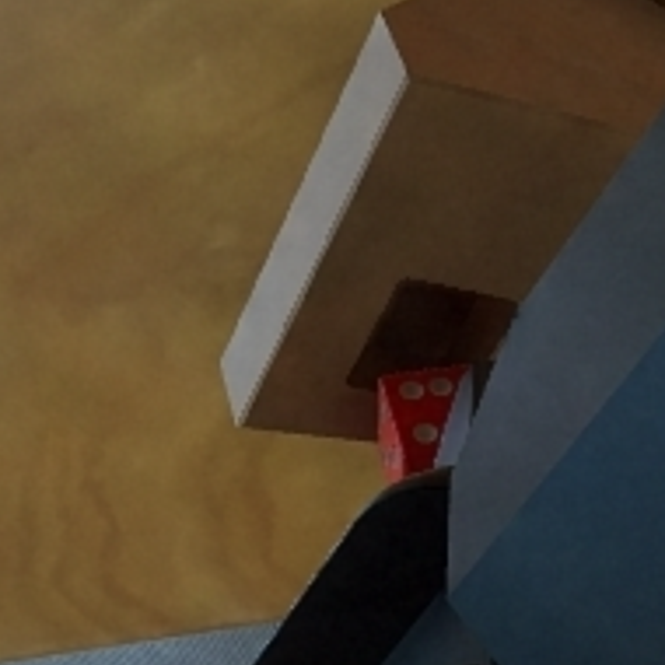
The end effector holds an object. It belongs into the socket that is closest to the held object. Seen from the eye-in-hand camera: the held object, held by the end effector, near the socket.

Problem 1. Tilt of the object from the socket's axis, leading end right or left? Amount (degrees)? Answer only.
Right, 2°

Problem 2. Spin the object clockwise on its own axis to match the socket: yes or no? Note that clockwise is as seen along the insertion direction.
Yes

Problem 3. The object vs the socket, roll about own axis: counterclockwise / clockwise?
Counterclockwise

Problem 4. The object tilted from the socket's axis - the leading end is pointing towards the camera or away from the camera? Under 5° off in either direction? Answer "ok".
ok

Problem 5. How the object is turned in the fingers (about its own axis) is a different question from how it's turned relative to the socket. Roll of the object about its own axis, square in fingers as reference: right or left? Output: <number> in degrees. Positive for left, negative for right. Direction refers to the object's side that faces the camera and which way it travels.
29

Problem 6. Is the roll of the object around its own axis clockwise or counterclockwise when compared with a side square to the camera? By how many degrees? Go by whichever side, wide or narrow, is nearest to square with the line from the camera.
Clockwise, 13°

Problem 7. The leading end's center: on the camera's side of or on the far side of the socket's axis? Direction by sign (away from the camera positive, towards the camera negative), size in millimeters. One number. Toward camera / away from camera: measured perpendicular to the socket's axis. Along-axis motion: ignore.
9.3
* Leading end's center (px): x=432, y=408
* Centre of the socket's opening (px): x=432, y=344
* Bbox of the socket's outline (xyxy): [341, 277, 525, 404]
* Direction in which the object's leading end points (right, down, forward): [-0.24, -0.74, 0.63]
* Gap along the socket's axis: 2.0 mm
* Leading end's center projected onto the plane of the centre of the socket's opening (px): x=428, y=397
